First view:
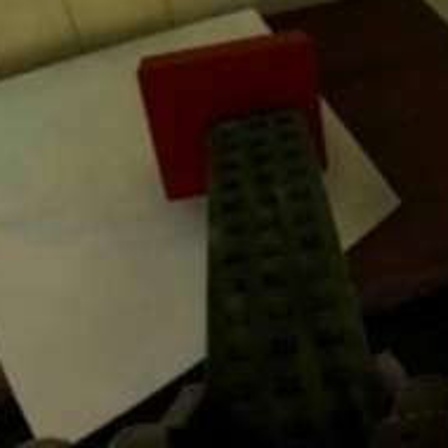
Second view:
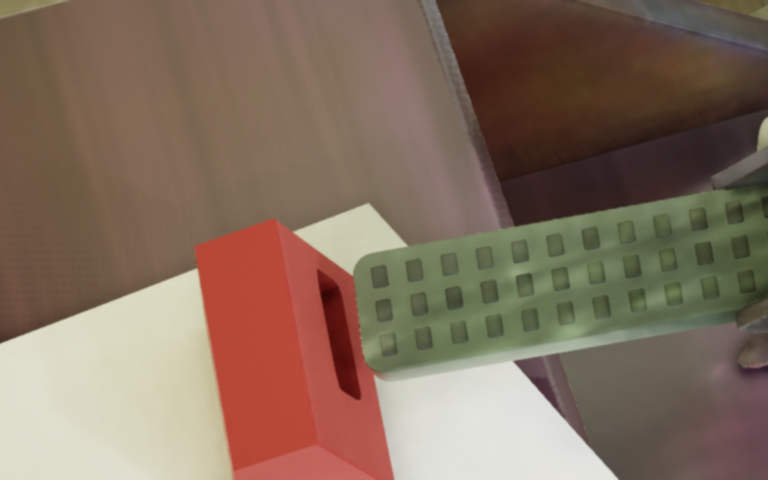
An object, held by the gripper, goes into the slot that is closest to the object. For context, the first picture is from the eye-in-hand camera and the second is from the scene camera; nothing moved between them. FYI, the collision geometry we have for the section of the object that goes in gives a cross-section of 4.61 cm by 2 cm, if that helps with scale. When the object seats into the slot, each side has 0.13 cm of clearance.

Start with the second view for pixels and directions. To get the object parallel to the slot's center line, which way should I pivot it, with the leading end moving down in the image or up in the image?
Down

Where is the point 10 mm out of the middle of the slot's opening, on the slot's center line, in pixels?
(363, 327)

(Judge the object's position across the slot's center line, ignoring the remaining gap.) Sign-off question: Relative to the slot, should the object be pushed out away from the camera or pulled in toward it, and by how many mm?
Out away from the camera, 6.1 mm

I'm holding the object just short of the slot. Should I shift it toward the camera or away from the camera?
I should shift it away from the camera.

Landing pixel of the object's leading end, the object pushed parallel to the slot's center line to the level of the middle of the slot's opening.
(332, 331)

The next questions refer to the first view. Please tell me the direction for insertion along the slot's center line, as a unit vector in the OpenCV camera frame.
[-0.10, -0.31, 0.94]

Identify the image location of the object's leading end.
(258, 129)

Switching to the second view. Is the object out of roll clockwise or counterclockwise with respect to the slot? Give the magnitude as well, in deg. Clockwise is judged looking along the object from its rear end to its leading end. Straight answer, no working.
3 degrees counterclockwise

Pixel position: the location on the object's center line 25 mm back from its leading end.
(428, 309)

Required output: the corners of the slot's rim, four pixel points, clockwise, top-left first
(315, 266), (339, 284), (363, 403), (338, 388)

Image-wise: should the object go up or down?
Down

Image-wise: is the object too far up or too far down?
Too far up

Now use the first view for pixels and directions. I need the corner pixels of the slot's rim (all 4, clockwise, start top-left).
(207, 121), (302, 103), (307, 144), (215, 161)

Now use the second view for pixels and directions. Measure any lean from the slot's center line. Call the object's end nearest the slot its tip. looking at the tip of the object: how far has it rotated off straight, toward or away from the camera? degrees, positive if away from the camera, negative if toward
-9°

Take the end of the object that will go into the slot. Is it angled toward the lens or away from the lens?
Toward the lens

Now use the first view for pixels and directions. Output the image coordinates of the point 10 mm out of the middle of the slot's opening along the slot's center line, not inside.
(261, 140)

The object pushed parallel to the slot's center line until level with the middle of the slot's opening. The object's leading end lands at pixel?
(256, 121)

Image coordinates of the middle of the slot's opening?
(258, 133)

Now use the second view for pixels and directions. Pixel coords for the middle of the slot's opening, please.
(339, 335)

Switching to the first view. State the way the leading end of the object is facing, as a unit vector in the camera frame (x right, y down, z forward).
[-0.05, -0.50, 0.86]

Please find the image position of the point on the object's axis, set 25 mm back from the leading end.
(262, 160)

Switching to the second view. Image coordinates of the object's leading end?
(361, 321)

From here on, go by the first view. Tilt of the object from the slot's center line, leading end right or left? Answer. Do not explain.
Right
